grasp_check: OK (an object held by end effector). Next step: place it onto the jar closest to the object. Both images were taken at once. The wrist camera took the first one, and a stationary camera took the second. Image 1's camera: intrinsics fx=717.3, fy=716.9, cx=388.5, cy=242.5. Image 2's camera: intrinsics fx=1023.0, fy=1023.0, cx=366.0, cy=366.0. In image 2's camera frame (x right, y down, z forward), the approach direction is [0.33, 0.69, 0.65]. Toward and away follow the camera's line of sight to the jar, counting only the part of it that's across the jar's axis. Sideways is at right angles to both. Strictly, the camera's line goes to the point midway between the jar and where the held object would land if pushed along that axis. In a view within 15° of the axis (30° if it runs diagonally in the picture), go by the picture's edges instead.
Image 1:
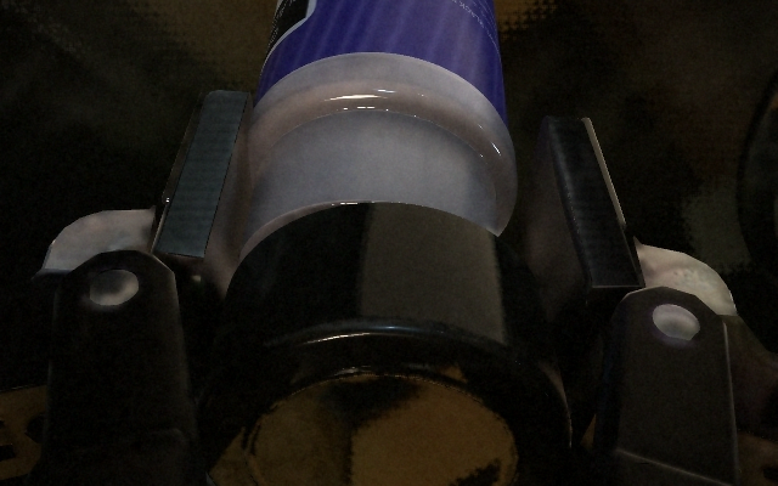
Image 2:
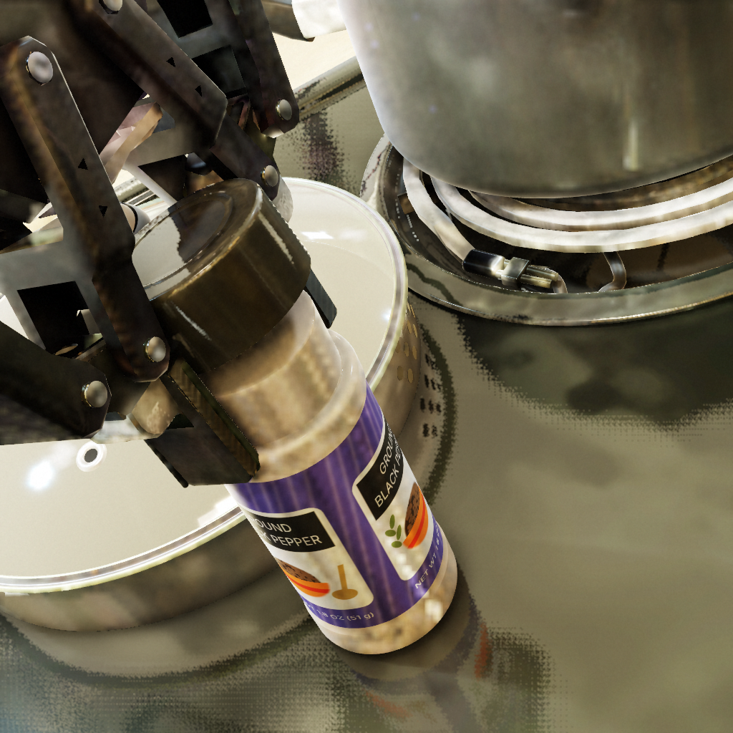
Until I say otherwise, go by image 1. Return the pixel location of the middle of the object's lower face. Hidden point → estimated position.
(384, 331)
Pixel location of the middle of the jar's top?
(368, 293)
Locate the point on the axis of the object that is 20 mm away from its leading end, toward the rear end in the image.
(381, 455)
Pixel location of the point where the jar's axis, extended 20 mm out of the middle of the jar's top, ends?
(360, 422)
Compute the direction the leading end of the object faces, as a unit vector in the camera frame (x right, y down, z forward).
[0.01, -0.62, 0.78]
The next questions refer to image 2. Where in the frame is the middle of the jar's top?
(237, 335)
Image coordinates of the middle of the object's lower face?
(230, 308)
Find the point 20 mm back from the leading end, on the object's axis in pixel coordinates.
(177, 243)
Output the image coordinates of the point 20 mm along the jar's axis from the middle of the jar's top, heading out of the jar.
(200, 271)
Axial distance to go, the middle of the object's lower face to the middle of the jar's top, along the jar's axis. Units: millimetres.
6.4 mm
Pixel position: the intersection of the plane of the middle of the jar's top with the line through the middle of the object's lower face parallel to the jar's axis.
(241, 327)
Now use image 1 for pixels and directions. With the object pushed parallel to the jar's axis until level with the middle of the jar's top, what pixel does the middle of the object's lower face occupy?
(386, 293)
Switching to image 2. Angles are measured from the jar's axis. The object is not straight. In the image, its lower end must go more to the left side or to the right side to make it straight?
left
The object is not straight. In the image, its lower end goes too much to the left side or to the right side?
right
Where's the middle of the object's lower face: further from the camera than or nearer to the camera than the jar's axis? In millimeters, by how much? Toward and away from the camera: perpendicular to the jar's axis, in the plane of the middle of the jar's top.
Further, 2.0 mm
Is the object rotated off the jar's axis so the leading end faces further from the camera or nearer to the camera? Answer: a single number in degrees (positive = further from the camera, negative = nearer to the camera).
-9
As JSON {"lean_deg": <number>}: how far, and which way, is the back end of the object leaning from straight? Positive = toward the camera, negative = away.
{"lean_deg": -9}
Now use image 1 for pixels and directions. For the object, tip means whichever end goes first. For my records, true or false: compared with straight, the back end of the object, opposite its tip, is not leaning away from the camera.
True
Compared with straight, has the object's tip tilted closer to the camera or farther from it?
Farther from the camera.
